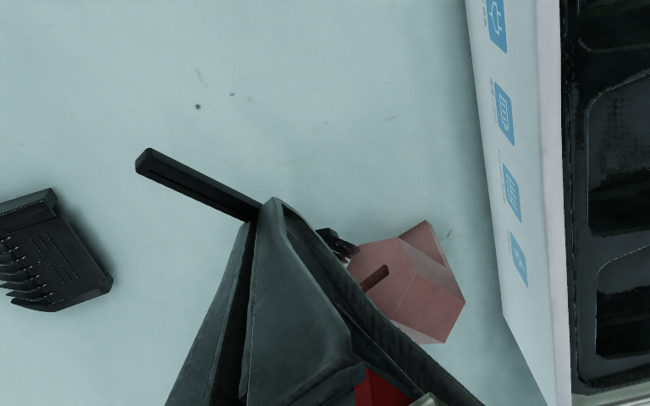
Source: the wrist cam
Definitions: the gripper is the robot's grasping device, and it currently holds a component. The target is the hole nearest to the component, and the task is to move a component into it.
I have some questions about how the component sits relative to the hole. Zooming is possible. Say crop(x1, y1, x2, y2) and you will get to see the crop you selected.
crop(320, 220, 420, 320)
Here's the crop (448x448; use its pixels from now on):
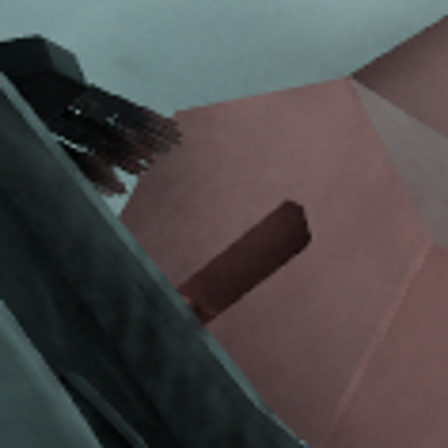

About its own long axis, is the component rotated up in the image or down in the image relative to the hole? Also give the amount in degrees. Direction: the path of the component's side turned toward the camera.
Down, 2 degrees

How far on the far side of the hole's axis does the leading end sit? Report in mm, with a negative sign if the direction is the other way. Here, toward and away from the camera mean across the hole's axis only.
9
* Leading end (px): (132, 174)
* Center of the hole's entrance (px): (241, 266)
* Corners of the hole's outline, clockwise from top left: (168, 293), (295, 193), (316, 239), (187, 340)
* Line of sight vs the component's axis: 43 degrees
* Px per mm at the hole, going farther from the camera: 10.3
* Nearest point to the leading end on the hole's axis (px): (194, 241)
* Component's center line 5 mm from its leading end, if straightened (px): (89, 151)
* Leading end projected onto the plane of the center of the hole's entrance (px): (178, 199)
